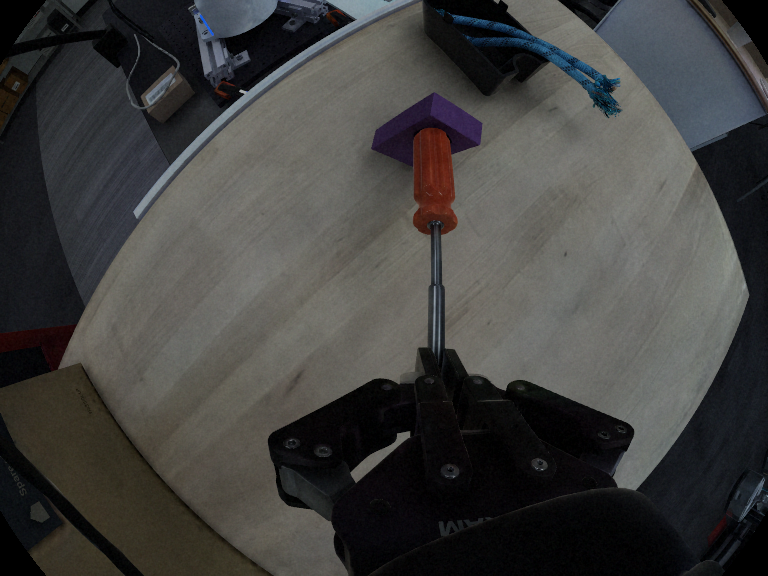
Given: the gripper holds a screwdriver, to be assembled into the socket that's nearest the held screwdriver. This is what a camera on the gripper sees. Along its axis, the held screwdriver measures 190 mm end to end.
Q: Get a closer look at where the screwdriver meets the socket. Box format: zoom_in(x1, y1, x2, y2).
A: zoom_in(320, 70, 510, 260)
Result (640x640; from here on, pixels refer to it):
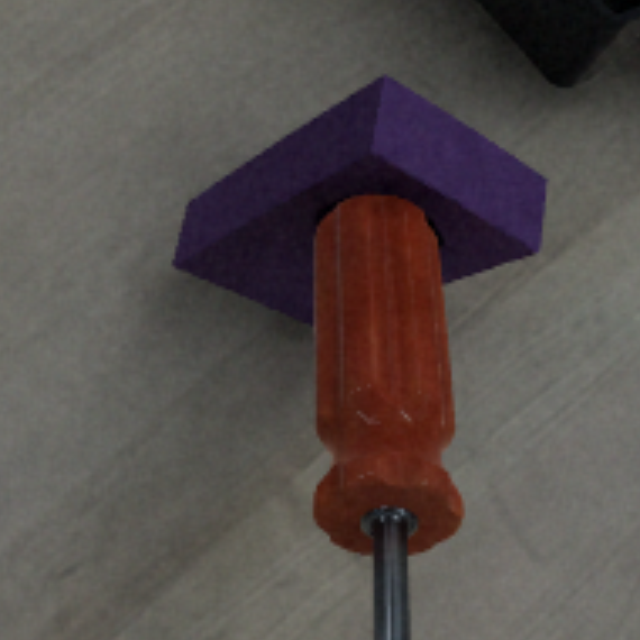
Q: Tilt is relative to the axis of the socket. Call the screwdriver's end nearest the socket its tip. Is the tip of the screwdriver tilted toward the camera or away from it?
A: away
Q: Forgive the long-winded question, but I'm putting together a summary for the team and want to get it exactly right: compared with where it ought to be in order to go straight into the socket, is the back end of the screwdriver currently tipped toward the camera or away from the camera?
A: Toward
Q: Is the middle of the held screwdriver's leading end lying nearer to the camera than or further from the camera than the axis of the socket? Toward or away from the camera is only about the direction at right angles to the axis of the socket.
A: Nearer
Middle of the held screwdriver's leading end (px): [375, 229]
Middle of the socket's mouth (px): [379, 230]
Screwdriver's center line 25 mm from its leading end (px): [379, 301]
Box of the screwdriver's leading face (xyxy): [321, 190, 428, 266]
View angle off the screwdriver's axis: 42°
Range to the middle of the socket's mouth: 26.9 cm
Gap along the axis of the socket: 4.2 mm
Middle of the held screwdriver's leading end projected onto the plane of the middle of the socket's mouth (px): [378, 215]
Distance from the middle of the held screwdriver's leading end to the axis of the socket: 7.9 mm
